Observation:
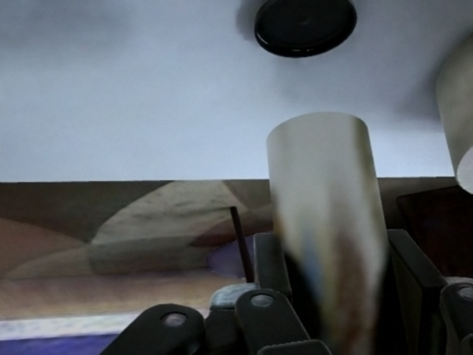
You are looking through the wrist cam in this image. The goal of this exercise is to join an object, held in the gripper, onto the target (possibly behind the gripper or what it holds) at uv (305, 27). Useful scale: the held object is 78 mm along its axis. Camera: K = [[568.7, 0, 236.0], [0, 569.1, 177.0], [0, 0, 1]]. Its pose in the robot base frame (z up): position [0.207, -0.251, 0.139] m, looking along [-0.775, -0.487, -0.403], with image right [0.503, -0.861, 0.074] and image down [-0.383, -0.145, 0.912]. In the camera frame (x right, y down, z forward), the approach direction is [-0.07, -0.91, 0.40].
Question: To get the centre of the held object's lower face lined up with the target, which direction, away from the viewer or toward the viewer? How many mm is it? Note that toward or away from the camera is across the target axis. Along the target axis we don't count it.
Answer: 9.8 mm toward
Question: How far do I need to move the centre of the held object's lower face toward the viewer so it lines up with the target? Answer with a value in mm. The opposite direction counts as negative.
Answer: 9.8
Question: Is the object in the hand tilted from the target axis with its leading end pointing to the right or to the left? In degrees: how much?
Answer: 0.6° right
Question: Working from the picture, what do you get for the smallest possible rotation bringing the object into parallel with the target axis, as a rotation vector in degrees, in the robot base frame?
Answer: [2, -1, 0]
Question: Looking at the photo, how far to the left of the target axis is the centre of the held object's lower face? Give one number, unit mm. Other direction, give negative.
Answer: 1.7
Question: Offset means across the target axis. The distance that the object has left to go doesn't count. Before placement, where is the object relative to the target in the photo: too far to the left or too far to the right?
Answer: It's too far to the left.
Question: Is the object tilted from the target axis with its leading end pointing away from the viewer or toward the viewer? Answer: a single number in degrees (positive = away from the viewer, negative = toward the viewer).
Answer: 2.1
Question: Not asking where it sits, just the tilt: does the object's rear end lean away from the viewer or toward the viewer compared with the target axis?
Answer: toward
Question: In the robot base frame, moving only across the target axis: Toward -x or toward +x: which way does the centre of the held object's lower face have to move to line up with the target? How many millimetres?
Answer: 8.4 mm +x
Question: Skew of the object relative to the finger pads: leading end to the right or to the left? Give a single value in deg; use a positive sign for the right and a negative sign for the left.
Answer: -1.3
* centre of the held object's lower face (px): (316, 139)
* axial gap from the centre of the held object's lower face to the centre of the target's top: 35.1 mm
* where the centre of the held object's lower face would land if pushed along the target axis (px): (302, 46)
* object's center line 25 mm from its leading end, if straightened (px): (327, 214)
